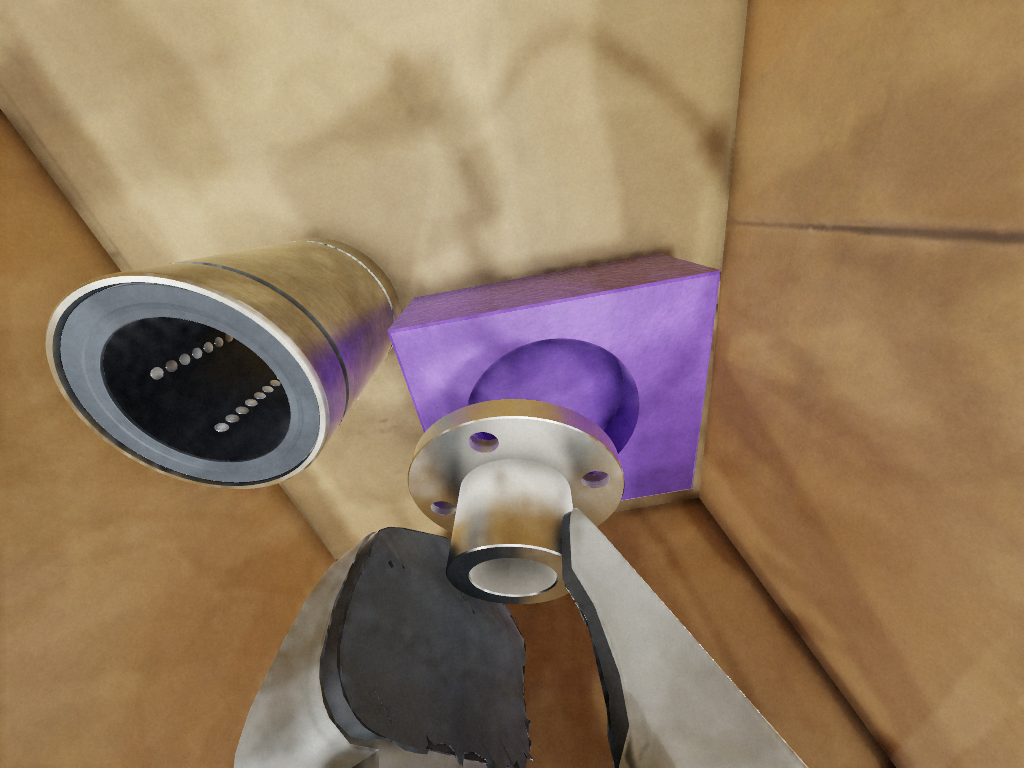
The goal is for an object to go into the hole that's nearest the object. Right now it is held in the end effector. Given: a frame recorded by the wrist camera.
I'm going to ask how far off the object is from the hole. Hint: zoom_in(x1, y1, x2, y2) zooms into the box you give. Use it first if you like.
zoom_in(320, 180, 780, 640)
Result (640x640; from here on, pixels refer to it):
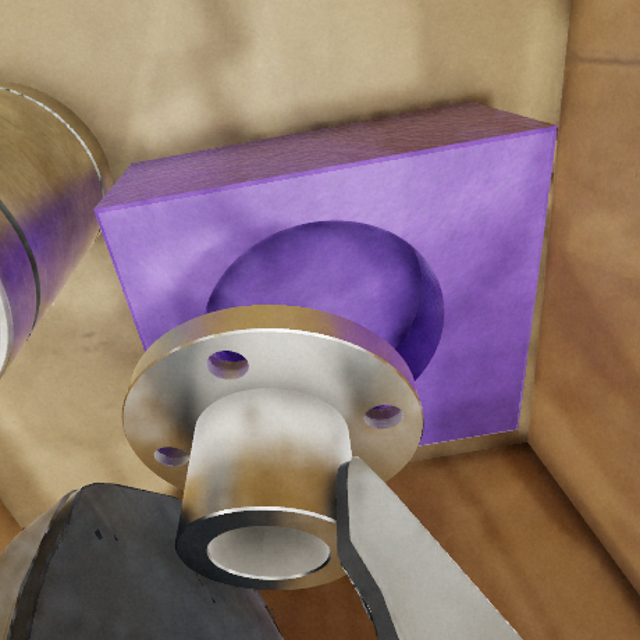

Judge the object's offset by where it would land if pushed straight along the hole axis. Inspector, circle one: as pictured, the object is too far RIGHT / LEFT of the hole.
Left

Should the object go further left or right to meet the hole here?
right

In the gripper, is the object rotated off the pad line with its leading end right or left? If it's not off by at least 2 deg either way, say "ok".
ok

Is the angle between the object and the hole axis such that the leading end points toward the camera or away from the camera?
toward

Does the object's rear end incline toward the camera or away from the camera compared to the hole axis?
away

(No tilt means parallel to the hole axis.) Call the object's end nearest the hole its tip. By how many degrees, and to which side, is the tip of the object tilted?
7° to the right

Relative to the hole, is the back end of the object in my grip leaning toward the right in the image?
No

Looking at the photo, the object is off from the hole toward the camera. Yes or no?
Yes

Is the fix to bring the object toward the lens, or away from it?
Away from the lens, 3 mm.

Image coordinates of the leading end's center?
(272, 410)

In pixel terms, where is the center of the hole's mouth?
(324, 334)

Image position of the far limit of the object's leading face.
(294, 483)

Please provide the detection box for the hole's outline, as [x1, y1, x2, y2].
[202, 221, 444, 424]

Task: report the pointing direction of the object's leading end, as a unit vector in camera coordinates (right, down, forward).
[0.03, -0.61, 0.79]

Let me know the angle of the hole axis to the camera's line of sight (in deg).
36

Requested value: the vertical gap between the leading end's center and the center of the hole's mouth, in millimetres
26

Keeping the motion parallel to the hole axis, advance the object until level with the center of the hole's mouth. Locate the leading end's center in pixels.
(264, 335)
